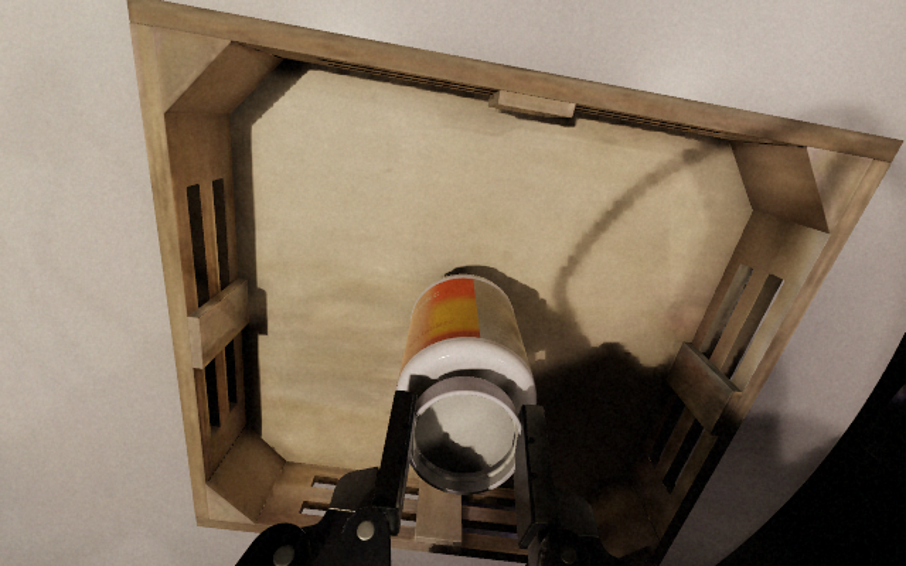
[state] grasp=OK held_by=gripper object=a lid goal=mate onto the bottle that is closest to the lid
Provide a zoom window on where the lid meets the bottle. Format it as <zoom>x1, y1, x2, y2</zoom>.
<zoom>320, 300, 550, 530</zoom>
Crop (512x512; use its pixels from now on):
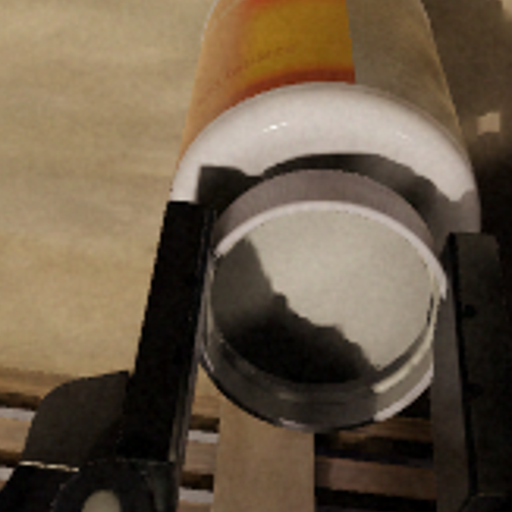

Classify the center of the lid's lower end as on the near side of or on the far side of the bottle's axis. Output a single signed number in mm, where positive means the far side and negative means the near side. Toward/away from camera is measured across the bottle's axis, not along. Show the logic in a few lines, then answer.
Leading end at [319, 278], bottle at [325, 242]
Gap along the axis ≈ 7.7 mm
Pushed straight on, it lands at [318, 245]
Its miss has a component of 2.5 px to the far side
Scale that way ≈ 4.62 px/mm
Offset = 2.5 / 4.62 = 0.5 mm
So: 0.5

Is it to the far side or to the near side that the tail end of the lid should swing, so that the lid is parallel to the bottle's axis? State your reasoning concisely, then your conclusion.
Leading end at [319, 278]
10 mm back along its center line: [321, 316]
If it were straight, that would be at [321, 325]
The difference has a component of 8.1 px to the near side
At about 4.96 px/mm, that's 8.1 / 4.96 = 1.6 mm
Its tail end leans asin(1.6 / 10) = 9° that way, so its leading end points to the far side
So: far side
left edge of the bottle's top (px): [174, 247]
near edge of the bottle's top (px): [320, 114]
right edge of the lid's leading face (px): [440, 273]
